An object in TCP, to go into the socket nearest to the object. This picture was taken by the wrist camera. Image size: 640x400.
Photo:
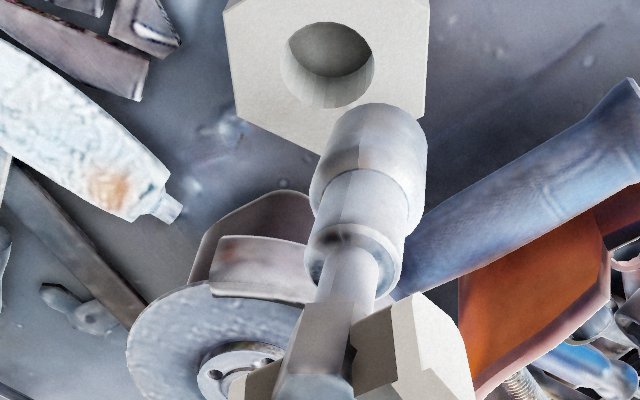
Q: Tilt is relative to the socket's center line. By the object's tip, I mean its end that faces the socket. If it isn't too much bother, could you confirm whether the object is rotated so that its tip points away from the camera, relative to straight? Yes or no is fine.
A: Yes
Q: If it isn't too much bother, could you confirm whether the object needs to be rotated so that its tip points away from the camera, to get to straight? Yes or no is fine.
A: No
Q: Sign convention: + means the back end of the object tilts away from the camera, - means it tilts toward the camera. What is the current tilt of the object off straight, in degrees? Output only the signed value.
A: -7.2
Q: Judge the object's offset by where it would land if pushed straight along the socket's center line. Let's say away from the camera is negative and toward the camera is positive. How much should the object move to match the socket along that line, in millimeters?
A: +13.7 mm
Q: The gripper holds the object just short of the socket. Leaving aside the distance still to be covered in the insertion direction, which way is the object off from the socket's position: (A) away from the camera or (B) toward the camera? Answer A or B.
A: A
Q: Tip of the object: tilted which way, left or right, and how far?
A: 5.6° to the right
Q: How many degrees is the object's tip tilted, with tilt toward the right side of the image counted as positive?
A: 5.6°
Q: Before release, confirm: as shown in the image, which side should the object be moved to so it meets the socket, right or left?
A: Left
